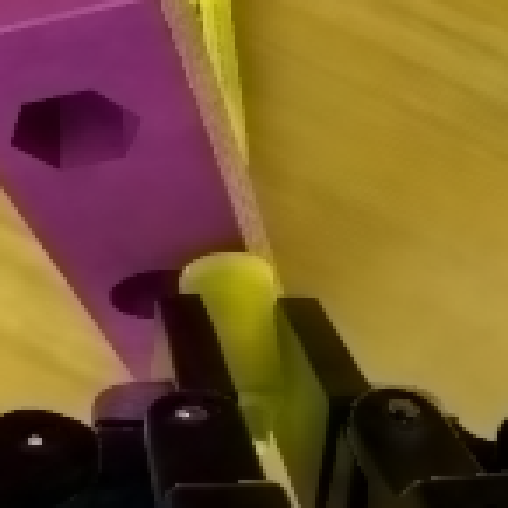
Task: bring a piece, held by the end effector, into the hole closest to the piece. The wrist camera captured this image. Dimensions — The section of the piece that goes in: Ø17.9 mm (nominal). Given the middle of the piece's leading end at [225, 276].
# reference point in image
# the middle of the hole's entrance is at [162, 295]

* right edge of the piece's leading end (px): [272, 272]
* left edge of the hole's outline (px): [109, 299]
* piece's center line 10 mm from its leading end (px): [230, 327]
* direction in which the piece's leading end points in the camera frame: [0.01, -0.87, 0.49]
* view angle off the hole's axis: 63 deg
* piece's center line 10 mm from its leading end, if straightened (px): [230, 329]
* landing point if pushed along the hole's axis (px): [225, 270]
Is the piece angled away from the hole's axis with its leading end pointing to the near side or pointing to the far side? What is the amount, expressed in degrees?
3 deg to the far side
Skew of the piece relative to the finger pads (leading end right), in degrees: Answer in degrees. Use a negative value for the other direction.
1
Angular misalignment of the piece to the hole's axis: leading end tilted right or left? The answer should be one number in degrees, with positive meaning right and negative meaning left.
0
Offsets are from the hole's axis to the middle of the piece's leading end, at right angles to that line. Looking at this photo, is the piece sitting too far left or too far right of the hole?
It's sitting too far right.
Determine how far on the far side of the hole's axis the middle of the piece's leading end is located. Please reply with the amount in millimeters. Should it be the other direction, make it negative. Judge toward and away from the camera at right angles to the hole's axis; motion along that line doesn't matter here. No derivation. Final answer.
-7.6
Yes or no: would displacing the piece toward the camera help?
No
